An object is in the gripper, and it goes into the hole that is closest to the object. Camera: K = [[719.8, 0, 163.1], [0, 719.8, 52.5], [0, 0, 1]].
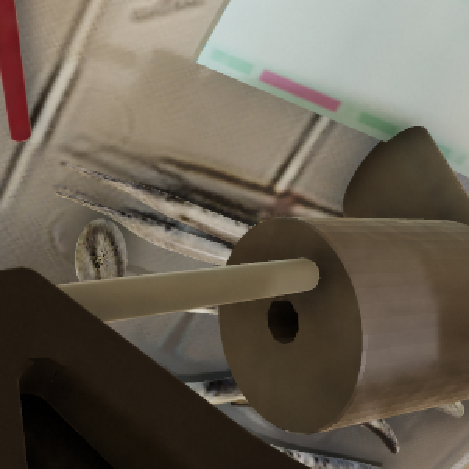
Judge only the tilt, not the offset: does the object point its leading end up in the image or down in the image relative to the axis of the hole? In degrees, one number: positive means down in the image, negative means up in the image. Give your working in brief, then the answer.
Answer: Leading end at (309, 273)
30 mm back along its center line: (172, 291)
If it were straight, that would be at (166, 279)
The difference has a component of 12.7 px down in the image
At about 7.21 px/mm, that's 12.7 / 7.21 = 1.8 mm
Its rear end leans asin(1.8 / 30) = 3° that way, so its leading end points up in the image
Answer: -3
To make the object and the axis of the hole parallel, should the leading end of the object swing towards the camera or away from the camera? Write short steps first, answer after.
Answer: Leading end at (309, 273)
30 mm back along its center line: (172, 291)
If it were straight, that would be at (166, 279)
The difference has a component of 4.6 px towards the camera
At about 4.03 px/mm, that's 4.6 / 4.03 = 1.1 mm
Its rear end leans asin(1.1 / 30) = 2° that way, so its leading end points away from the camera
Answer: towards
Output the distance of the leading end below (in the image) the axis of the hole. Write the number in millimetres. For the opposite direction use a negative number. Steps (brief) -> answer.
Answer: Leading end at (309, 273), hole at (282, 320)
Gap along the axis ≈ 1.9 mm
Pushed straight in, it lands at (316, 273)
Its miss has a component of 44.9 px up in the image
Scale that way ≈ 6.07 px/mm
Offset = 44.9 / 6.07 = 7.4 mm
Answer: -7.4
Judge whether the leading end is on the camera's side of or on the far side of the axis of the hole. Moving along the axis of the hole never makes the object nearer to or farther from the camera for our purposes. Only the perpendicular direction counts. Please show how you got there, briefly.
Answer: Leading end at (309, 273), hole at (282, 320)
Gap along the axis ≈ 1.9 mm
Pushed straight in, it lands at (316, 273)
Its miss has a component of 39.7 px towards the camera
Scale that way ≈ 4.13 px/mm
Offset = 39.7 / 4.13 = 9.6 mm
Answer: camera's side
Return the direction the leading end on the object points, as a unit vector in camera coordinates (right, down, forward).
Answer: [0.79, 0.10, 0.61]
